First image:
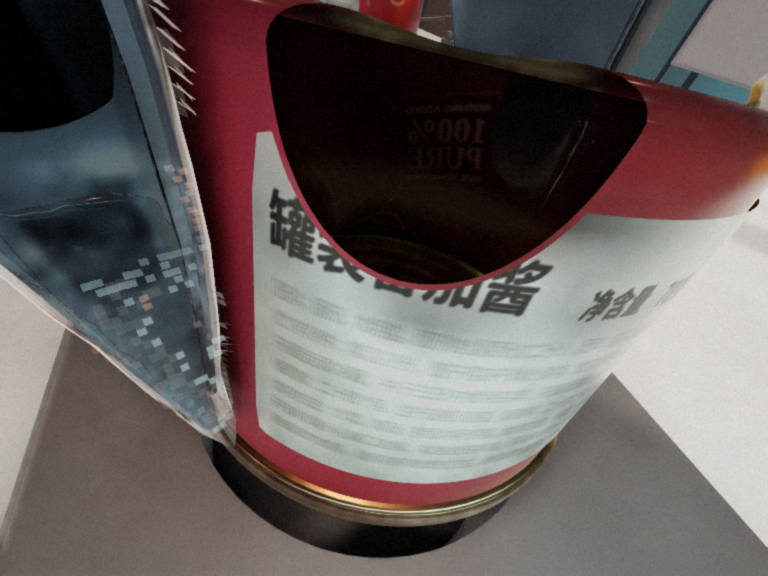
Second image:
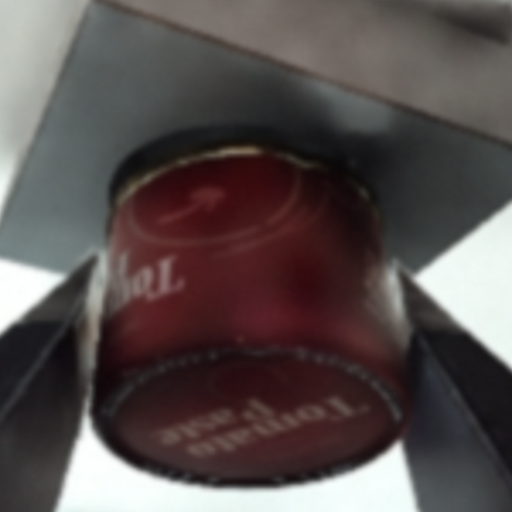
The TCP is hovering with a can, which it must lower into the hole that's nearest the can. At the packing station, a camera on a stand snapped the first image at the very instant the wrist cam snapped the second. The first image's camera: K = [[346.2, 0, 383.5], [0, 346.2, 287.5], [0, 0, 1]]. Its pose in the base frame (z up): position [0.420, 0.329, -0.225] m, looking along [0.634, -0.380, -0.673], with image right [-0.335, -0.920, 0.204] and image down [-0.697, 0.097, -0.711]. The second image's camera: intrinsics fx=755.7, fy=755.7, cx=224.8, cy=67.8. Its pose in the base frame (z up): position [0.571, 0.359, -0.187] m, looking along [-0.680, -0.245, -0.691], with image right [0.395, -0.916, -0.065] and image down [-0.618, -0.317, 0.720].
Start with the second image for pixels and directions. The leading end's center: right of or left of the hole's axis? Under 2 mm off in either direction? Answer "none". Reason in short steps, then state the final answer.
Leading end at [244, 231], hole at [243, 211]
Gap along the axis ≈ 4.6 mm
Pushed straight in, it lands at [245, 211]
Its miss has a component of 2.5 px right
Scale that way ≈ 4.92 px/mm
Offset = 2.5 / 4.92 = 0.5 mm
So: none
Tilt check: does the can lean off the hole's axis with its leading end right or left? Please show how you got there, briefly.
Leading end at [244, 231]
30 mm back along its center line: [249, 375]
If it were straight, that would be at [236, 382]
The difference has a component of 12.8 px right
At about 5.88 px/mm, that's 12.8 / 5.88 = 2.2 mm
Its back end leans asin(2.2 / 30) = 4° that way, so its leading end points left
So: left
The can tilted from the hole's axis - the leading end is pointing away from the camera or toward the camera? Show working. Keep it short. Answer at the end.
Leading end at [244, 231]
30 mm back along its center line: [249, 375]
If it were straight, that would be at [236, 382]
The difference has a component of 7.0 px toward the camera
At about 2.33 px/mm, that's 7.0 / 2.33 = 3.0 mm
Its back end leans asin(3.0 / 30) = 6° that way, so its leading end points away from the camera
So: away
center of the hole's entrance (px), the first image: [376, 352]
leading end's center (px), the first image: [384, 334]
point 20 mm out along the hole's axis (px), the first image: [406, 263]
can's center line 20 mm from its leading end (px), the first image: [414, 222]
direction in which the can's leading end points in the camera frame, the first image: [-0.19, 0.79, 0.58]
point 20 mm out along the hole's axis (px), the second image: [238, 302]
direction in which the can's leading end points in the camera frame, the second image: [-0.01, -0.65, 0.76]
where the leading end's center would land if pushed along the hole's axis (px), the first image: [378, 351]
